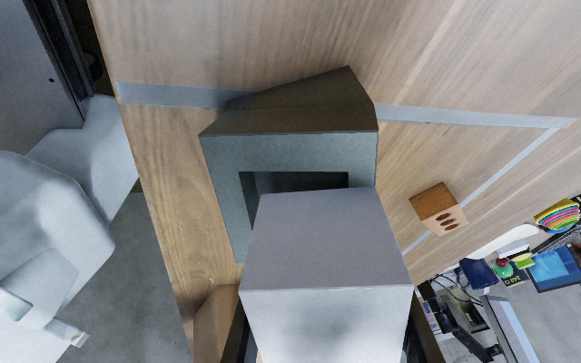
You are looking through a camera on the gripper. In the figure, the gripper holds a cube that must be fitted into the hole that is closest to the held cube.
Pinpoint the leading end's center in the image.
[320, 232]
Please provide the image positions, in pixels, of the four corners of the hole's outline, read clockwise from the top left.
[237, 171], [348, 171], [347, 255], [256, 248]
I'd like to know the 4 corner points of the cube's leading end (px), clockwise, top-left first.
[260, 193], [375, 185], [371, 264], [276, 269]
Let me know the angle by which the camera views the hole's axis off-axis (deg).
41
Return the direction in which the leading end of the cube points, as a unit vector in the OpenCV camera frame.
[0.05, -0.54, 0.84]
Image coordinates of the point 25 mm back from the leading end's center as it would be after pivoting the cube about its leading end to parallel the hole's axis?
[315, 262]
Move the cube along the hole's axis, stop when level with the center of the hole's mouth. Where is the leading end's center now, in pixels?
[321, 226]
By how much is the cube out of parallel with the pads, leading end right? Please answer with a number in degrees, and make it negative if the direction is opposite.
0
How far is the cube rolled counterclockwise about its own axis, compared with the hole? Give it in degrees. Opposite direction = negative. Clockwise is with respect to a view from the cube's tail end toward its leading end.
1
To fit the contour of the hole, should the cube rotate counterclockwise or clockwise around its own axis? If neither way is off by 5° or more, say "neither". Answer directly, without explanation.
neither
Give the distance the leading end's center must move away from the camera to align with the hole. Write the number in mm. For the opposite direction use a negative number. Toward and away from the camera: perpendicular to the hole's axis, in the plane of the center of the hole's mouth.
-4
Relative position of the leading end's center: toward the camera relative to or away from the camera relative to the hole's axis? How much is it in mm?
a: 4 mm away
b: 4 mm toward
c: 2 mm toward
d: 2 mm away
a
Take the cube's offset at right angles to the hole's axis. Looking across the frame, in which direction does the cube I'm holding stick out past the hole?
To the right.
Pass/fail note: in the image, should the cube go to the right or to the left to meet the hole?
To the left
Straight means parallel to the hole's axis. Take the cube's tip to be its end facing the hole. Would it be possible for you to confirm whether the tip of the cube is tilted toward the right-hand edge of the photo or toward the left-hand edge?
It is tilted toward the left-hand edge.
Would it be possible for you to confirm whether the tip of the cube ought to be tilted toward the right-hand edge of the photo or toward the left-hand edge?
It ought to be tilted toward the right-hand edge.
